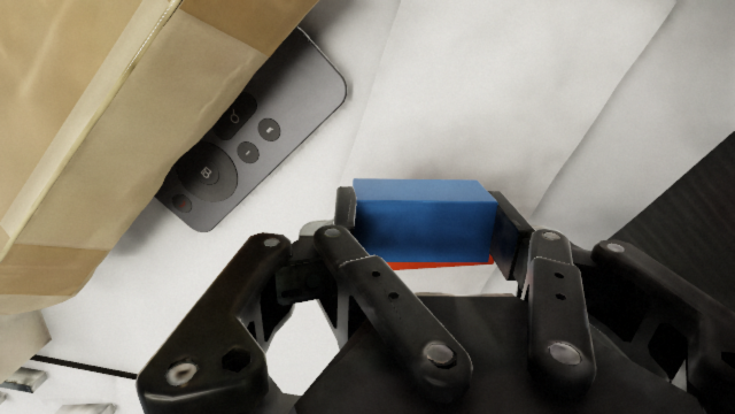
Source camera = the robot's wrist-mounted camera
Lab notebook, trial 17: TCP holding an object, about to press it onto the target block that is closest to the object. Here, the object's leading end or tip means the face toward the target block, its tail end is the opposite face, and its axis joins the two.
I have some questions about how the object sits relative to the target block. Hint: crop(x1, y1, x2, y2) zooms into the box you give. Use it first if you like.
crop(250, 10, 590, 350)
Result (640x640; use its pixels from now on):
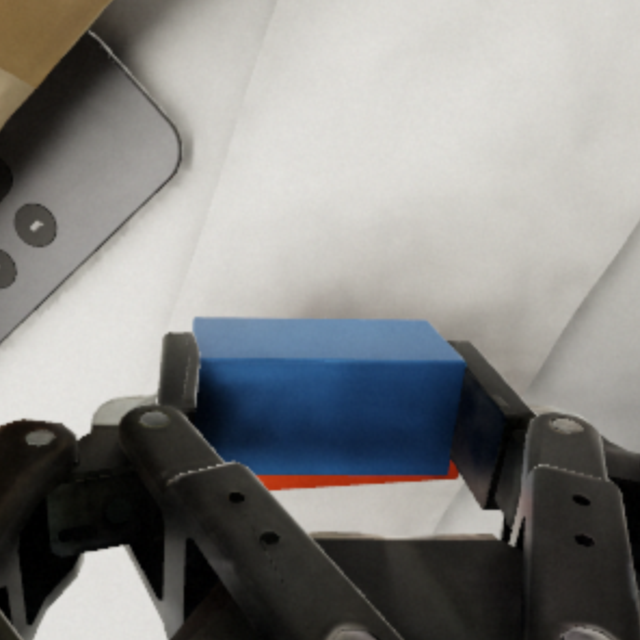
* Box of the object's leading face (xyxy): [191, 315, 428, 420]
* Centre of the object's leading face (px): x=307, y=370
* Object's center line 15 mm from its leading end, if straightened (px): x=305, y=398
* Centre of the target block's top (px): x=348, y=446

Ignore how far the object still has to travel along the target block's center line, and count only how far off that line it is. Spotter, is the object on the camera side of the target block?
Yes

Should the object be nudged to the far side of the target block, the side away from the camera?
Yes
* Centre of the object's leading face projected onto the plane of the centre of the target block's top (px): x=307, y=357

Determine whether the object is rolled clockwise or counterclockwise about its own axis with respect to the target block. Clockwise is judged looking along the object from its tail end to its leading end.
Clockwise

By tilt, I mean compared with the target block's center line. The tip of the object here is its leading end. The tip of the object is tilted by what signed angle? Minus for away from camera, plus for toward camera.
-4°

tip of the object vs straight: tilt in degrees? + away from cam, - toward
+4°

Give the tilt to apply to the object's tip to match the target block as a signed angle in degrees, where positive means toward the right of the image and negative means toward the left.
+10°
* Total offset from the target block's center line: 29.6 mm
